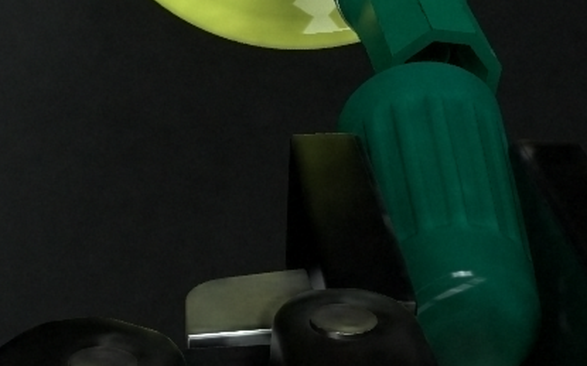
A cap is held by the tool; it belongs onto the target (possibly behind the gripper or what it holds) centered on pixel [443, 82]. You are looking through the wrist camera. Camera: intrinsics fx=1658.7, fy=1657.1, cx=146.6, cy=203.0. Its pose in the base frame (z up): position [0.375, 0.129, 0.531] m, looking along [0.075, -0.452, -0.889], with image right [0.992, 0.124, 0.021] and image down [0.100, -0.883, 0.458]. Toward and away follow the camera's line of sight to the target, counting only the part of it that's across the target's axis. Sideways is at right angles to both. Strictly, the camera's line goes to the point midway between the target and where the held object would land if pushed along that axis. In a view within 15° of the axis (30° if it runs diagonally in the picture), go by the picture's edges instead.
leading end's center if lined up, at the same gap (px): (459, 118)
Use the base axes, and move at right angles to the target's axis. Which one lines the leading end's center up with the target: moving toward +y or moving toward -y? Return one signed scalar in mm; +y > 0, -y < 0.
1.7
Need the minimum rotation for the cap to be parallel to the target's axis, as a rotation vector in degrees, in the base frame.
[-11, 0, 0]
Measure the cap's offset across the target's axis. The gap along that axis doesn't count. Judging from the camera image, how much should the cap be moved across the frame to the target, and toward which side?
4.5 mm toward the right
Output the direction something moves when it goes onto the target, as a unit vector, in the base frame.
[0.00, 0.00, -1.00]
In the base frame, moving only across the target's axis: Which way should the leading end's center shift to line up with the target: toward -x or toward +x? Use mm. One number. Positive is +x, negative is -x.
4.2
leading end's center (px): (416, 128)
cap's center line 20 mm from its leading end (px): (442, 251)
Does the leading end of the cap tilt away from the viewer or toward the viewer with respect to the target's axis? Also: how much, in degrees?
10 degrees toward
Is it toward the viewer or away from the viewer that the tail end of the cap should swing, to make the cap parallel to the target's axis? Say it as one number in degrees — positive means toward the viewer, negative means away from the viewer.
10
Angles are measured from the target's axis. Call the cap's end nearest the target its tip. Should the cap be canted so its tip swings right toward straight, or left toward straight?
Left
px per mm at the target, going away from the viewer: 8.2
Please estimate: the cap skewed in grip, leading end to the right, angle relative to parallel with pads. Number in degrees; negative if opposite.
1
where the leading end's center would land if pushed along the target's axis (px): (402, 92)
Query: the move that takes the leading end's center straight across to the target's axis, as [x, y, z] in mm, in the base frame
[4.2, 1.7, 0.0]
